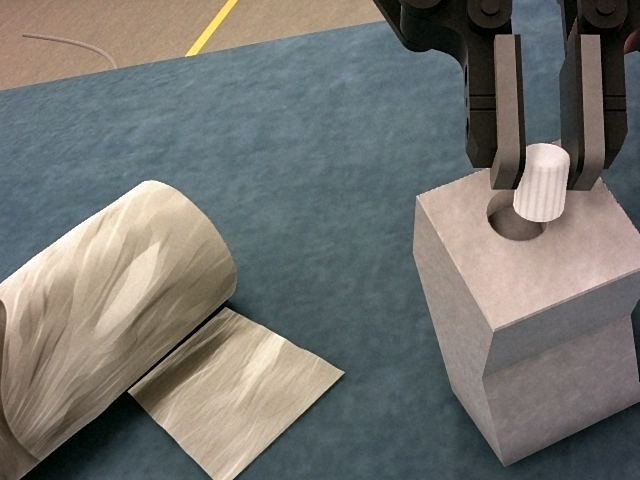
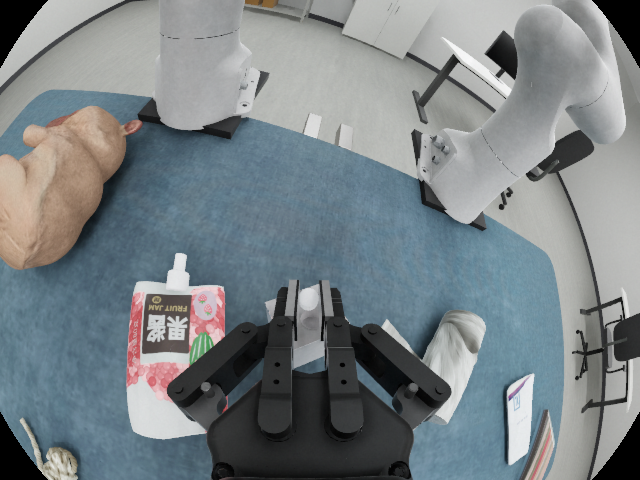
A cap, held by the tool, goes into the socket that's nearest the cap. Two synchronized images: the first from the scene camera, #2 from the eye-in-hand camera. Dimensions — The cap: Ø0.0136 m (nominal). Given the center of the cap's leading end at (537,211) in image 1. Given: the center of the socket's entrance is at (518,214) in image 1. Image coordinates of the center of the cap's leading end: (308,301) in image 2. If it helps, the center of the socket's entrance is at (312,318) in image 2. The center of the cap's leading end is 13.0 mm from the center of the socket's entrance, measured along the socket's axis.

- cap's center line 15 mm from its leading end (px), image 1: (543,163)
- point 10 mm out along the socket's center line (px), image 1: (522,196)
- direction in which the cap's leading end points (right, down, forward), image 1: [0.03, 0.83, 0.55]
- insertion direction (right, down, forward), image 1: [0.06, 0.50, 0.87]
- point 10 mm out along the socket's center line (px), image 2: (312,311)
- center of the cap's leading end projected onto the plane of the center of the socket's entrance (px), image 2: (308,311)
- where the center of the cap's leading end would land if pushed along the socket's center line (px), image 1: (531,234)
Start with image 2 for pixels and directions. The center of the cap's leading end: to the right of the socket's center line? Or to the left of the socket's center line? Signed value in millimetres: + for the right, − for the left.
-3.6
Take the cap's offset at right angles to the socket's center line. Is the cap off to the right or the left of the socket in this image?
The left
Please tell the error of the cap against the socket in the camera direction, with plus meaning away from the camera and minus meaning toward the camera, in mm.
+6.7 mm
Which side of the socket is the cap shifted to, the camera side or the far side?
The far side, 6.7 mm.
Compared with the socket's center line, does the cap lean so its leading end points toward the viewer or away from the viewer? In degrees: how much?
away, 27 degrees
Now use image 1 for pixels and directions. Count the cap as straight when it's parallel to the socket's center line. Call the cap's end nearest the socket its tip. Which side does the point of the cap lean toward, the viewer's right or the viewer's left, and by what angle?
The viewer's right, 7°
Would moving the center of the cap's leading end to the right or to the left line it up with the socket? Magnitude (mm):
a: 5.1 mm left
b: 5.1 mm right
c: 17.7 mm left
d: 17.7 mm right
a
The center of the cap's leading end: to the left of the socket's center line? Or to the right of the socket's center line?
right
